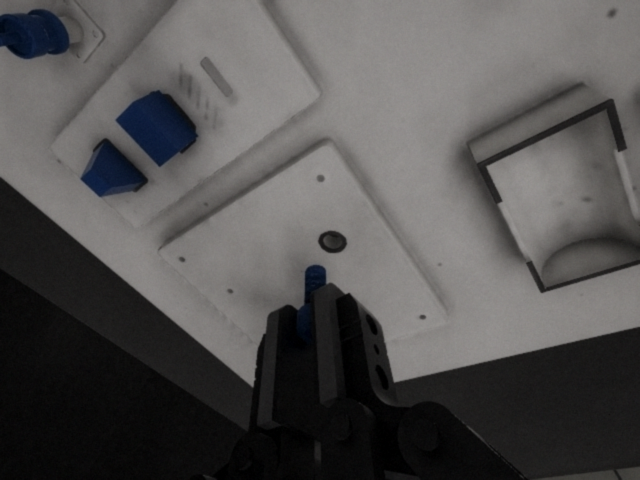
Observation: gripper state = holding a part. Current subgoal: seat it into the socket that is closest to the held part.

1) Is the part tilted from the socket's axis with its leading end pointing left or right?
Left
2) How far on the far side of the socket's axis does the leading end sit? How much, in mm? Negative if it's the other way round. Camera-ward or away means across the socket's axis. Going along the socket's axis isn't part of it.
-7
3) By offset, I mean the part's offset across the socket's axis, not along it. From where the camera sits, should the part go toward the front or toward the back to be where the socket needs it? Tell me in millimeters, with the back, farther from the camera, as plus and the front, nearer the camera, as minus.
+7 mm
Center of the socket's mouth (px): (332, 242)
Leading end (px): (315, 271)
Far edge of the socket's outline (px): (330, 249)
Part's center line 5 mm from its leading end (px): (315, 281)
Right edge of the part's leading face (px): (326, 272)
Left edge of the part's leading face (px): (305, 270)
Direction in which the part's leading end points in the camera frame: [-0.01, -0.64, 0.77]
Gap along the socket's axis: 29 mm
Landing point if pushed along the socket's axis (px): (327, 228)
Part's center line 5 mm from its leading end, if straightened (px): (313, 280)
